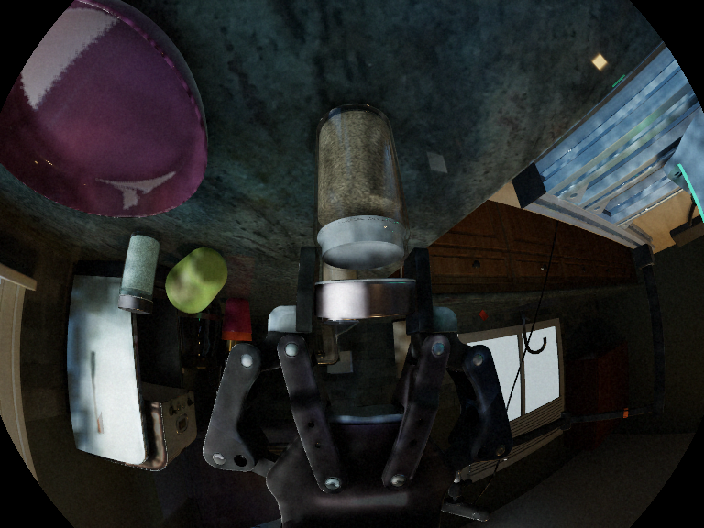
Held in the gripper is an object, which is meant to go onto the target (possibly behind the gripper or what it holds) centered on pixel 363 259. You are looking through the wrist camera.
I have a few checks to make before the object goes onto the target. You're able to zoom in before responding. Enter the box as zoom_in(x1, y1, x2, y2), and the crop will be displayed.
zoom_in(280, 190, 470, 380)
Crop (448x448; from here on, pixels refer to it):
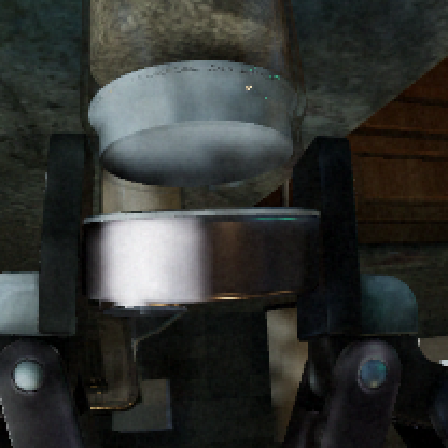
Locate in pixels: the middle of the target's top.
(197, 164)
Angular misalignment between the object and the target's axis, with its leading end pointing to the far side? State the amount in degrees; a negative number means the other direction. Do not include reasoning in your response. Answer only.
-11
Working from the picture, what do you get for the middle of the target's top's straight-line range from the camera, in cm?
11.7 cm
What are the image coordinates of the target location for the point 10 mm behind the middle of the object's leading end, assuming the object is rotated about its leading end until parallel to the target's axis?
(204, 268)
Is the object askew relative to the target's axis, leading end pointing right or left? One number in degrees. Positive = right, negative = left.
2
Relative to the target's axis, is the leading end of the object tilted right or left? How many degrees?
2 degrees right
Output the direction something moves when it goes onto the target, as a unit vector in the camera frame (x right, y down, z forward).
[-0.04, -0.95, 0.31]
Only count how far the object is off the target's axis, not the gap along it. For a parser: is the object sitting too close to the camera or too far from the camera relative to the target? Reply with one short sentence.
It is too far from the camera.
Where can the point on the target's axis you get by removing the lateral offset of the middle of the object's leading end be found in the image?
(200, 211)
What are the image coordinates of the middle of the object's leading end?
(201, 215)
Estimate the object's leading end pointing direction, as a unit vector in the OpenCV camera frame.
[-0.03, -0.99, 0.12]
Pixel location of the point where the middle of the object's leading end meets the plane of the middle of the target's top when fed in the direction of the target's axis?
(198, 169)
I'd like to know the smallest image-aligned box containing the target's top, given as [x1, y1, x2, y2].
[89, 123, 302, 193]
